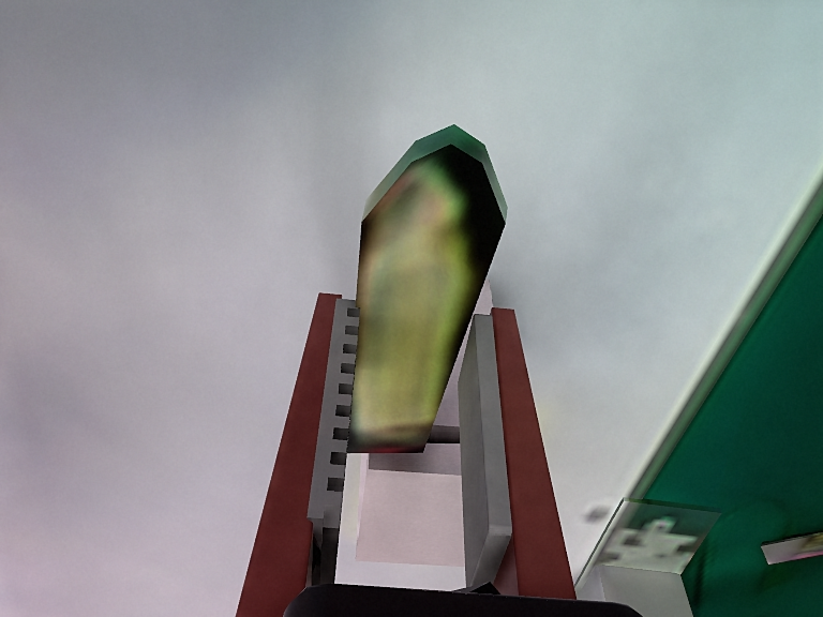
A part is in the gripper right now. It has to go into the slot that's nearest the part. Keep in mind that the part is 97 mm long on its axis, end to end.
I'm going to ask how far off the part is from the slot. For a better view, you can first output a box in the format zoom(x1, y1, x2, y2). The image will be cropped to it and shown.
zoom(120, 160, 530, 570)
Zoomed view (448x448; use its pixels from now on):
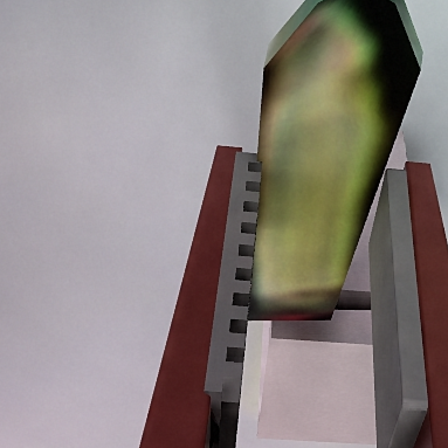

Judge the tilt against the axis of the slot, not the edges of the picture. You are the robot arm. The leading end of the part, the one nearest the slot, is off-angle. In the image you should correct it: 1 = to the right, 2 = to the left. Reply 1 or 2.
1

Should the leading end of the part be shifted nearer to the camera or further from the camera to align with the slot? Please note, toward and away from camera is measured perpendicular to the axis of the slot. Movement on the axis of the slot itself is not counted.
further

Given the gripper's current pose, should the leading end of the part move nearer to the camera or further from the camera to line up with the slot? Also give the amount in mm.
7.9 mm further

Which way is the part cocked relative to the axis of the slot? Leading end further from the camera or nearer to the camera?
further

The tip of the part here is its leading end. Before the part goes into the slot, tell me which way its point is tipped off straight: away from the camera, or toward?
Away

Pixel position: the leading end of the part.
(289, 313)

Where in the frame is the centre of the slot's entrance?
(353, 301)

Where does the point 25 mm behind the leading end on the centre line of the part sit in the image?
(299, 260)

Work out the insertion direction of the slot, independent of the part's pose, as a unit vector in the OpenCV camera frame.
[-0.12, 0.77, 0.63]

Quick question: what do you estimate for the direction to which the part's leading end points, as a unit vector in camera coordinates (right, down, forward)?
[-0.10, 0.55, 0.83]

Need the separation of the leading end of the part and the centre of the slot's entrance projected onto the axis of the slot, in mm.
1.4

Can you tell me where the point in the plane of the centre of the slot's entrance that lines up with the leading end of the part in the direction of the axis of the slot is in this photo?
(289, 317)

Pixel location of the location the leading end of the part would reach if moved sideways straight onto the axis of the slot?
(353, 296)

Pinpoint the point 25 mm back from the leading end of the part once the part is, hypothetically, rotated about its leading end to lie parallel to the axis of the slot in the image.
(301, 228)
